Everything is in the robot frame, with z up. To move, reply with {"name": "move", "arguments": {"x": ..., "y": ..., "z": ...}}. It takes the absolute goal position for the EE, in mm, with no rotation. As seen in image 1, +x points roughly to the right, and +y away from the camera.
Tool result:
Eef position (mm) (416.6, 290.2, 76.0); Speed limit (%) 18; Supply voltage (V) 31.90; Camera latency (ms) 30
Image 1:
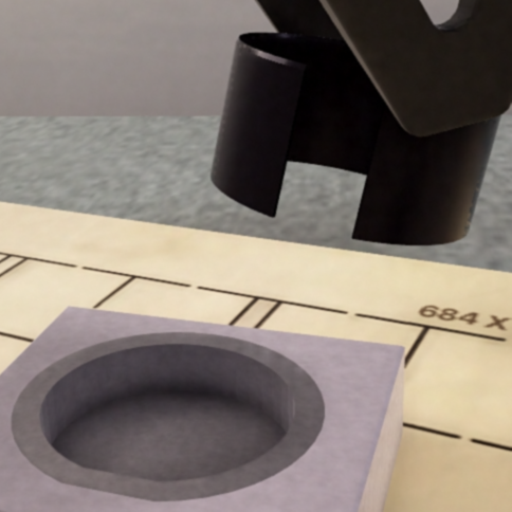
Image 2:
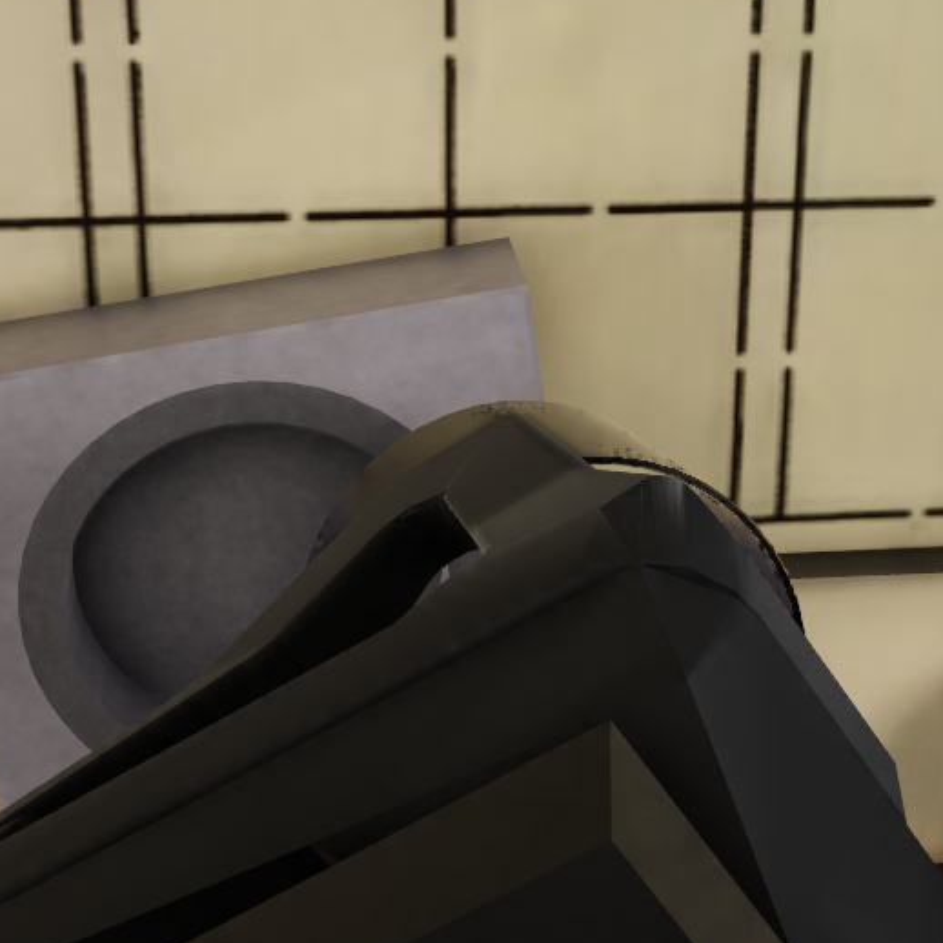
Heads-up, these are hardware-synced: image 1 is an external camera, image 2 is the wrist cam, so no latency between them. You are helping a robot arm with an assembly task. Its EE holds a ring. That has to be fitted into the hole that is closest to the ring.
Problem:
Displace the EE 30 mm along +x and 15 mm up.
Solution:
{"name": "move", "arguments": {"x": 446.6, "y": 290.2, "z": 91.0}}
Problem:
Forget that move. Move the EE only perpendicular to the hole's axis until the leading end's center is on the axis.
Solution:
{"name": "move", "arguments": {"x": 385.3, "y": 290.9, "z": 76.0}}
